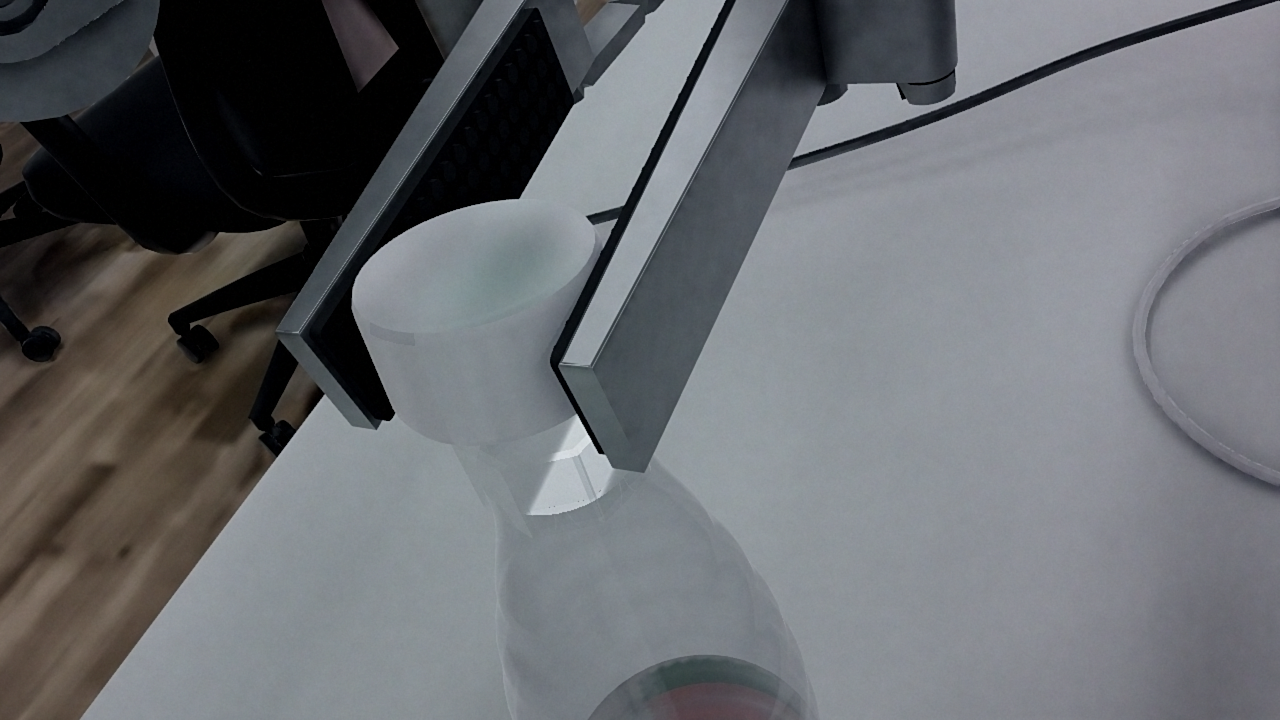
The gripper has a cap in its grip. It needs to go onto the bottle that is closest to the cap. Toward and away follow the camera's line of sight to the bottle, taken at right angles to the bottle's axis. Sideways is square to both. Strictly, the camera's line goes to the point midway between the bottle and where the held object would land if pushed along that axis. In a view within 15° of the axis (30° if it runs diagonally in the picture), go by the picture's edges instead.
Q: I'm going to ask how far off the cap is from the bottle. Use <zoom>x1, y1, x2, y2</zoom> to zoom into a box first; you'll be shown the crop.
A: <zoom>330, 180, 670, 520</zoom>
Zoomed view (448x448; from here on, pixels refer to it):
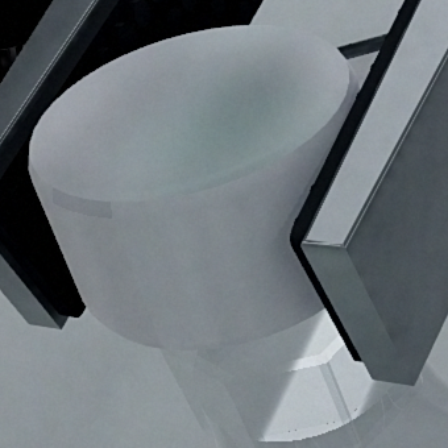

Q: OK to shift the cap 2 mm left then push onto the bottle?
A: No. That move goes the wrong way. Tilt the cap's top 5° left and 6° toward the camera, pivoting on its leading end. Shift the cap 2 mm right. Then push it straight on.
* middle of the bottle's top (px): (275, 284)
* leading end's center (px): (237, 253)
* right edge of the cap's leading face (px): (381, 201)
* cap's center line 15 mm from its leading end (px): (198, 135)
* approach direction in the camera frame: [0.23, 0.70, 0.67]
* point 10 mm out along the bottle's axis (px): (247, 219)
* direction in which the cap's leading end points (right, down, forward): [0.19, 0.79, 0.58]
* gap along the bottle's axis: 6 mm
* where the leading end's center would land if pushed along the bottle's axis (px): (256, 293)
